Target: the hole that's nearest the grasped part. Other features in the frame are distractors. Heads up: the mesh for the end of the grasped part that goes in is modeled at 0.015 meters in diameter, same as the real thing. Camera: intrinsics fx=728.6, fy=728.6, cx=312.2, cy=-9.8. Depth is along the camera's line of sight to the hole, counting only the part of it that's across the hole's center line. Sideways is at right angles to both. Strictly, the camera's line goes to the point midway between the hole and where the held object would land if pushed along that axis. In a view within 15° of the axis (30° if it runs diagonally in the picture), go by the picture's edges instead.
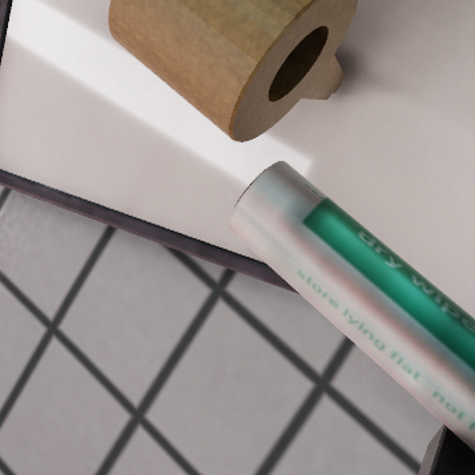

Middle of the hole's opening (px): (299, 64)
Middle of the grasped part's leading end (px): (253, 191)

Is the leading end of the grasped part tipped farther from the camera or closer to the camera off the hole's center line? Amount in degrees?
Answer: 0°

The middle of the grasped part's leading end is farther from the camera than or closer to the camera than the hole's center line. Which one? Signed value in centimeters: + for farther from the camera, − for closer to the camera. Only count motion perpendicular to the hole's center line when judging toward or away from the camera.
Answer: -1.31

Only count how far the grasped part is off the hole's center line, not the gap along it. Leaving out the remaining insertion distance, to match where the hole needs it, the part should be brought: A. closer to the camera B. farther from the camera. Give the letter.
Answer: B
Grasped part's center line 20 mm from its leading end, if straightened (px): (342, 268)
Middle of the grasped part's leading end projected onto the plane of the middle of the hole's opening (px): (205, 149)
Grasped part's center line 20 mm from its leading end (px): (342, 268)
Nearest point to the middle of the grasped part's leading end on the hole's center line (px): (344, 98)
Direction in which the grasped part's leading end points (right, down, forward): [-0.77, -0.56, 0.31]
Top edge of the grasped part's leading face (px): (280, 157)
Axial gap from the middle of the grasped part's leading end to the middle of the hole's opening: 1.17 cm
